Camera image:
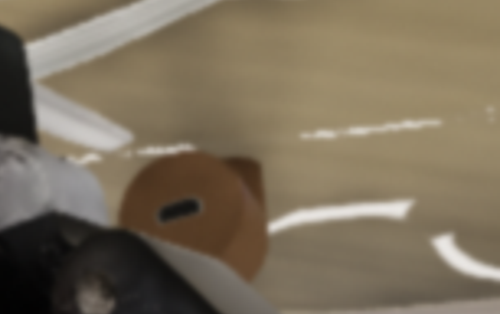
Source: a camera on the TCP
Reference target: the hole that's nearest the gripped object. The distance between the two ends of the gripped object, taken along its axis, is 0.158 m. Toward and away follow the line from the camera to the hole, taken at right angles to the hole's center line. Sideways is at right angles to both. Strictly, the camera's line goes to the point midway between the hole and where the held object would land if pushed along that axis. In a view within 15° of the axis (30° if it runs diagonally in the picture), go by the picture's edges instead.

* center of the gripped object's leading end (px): [121, 143]
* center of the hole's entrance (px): [178, 209]
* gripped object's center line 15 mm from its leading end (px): [83, 125]
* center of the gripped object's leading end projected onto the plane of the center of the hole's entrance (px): [180, 207]

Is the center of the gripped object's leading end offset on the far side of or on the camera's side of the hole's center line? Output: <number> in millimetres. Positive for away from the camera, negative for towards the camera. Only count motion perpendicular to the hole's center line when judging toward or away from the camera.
0.2

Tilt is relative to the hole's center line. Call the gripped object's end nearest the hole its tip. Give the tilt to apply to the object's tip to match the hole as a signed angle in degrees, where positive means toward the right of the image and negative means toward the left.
-12.9°

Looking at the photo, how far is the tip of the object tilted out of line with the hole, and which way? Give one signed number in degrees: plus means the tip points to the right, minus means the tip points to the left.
12.9°

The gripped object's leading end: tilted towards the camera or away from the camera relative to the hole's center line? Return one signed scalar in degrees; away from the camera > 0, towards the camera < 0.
4.2

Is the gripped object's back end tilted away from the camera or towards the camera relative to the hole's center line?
towards
